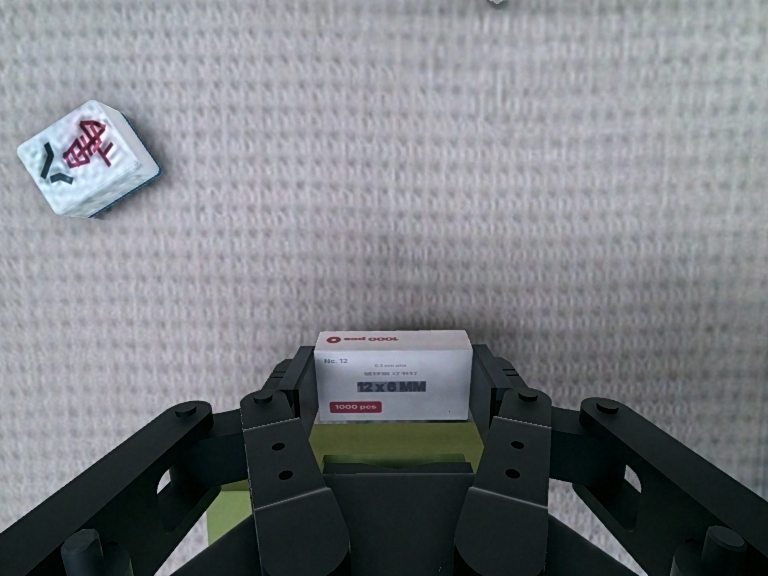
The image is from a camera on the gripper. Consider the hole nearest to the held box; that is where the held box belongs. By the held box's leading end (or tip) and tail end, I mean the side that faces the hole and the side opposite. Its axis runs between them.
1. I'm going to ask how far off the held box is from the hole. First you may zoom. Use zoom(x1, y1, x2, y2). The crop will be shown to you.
zoom(270, 270, 560, 560)
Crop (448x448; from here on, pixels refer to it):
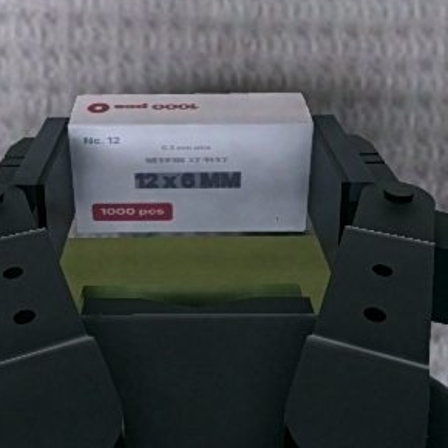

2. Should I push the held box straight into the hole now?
Not yet. Tilt the held box's tail end 15.4° further from the camera, pivoting on its leading end. Shift the held box 5 mm further from the camera. Then guide it straight in.
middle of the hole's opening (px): (191, 304)
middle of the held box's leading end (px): (190, 213)
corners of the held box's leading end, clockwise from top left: (85, 195), (295, 193), (306, 232), (76, 234)
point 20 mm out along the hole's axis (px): (190, 231)
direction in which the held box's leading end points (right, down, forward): [0.01, 0.93, 0.37]
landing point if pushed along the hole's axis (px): (191, 315)
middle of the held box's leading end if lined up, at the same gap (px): (190, 204)
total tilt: 15.4°
